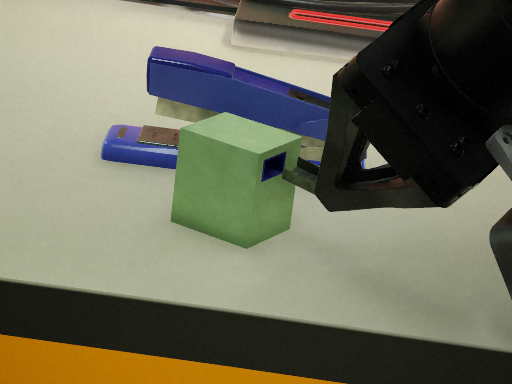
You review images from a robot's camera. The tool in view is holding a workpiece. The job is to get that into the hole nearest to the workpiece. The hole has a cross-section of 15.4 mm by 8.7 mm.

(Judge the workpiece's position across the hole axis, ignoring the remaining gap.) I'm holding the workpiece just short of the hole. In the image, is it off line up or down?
up
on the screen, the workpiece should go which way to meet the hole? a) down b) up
a
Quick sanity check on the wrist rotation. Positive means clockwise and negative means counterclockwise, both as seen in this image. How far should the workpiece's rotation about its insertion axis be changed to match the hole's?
13.1°
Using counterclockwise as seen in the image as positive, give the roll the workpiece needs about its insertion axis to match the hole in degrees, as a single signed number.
-13.1
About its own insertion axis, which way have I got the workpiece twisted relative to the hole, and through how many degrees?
Counterclockwise, through 13.1 degrees.
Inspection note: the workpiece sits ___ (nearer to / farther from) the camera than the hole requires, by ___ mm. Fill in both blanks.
Farther from, 2 mm
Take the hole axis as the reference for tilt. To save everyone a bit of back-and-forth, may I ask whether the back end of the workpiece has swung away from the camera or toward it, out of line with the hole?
Away
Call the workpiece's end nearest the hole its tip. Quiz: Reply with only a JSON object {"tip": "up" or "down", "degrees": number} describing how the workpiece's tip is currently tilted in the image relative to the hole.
{"tip": "up", "degrees": 7.3}
